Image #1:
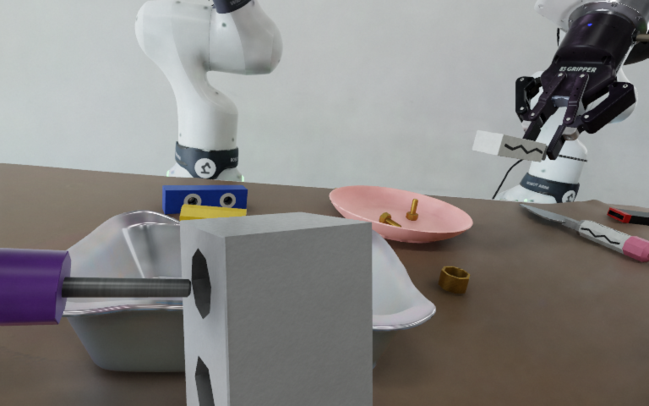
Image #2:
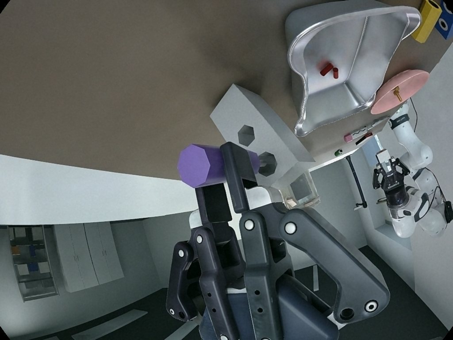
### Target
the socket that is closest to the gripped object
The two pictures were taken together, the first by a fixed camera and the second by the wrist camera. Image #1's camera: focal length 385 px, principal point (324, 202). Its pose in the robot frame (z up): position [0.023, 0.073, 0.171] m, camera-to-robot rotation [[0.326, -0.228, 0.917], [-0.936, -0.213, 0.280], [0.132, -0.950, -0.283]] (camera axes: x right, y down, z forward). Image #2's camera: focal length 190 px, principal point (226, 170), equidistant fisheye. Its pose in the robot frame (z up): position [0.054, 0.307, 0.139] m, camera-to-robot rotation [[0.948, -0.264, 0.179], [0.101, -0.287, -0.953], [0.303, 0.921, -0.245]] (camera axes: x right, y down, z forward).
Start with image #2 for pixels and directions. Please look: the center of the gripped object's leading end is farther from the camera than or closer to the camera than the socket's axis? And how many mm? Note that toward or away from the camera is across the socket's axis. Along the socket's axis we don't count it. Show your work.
Image #2: leading end at (263, 163), socket at (266, 164)
Image #1: leading end at (190, 288), socket at (200, 283)
Let g be the gap along the axis, d the offset away from image #2's camera, and s the offset downward in image #2
s ≈ -1.0 mm
In image #2 it looks 2.2 mm out along the axis: 0.52 g + 0.86 d = 2.2
In image #1 it looks 3.4 mm out along the axis: 0.97 g - 0.15 d - 0.21 s = 3.4
Solving: g = 3.4 mm, d = 0.5 mm
=> Farther, 0.5 mm
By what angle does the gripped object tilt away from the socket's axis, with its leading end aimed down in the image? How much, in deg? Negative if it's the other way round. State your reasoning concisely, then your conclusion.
Leading end at (263, 163)
50 mm back along its center line: (239, 164)
If it were straight, that would be at (227, 163)
The difference has a component of 0.9 px down in the image
At about 1.39 px/mm, that's 0.9 / 1.39 = 0.6 mm
Its rear end leans asin(0.6 / 50) = 1° that way, so its leading end points up in the image
=> -1
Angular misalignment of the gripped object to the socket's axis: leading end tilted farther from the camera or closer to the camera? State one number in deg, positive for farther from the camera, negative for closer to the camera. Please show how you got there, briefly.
If it were straight, the gripped object would be seen about 32° from end-on
It's seen about 20° from end-on
Its rear end leans 32 - 20 = 12° closer to the camera, so its leading end points farther from the camera
=> 12
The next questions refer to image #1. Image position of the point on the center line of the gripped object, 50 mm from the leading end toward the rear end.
(5, 286)
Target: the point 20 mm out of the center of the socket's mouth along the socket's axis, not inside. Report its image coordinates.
(135, 293)
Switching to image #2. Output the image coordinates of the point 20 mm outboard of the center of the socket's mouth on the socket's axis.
(254, 164)
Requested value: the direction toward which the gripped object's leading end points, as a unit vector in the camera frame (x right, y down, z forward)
[0.52, -0.05, 0.85]
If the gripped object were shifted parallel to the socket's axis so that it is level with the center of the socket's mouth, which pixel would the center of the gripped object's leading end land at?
(265, 163)
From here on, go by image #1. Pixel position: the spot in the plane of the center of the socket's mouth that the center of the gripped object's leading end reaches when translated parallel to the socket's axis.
(200, 286)
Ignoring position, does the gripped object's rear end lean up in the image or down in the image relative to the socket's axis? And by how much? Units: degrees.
Up, 10 degrees
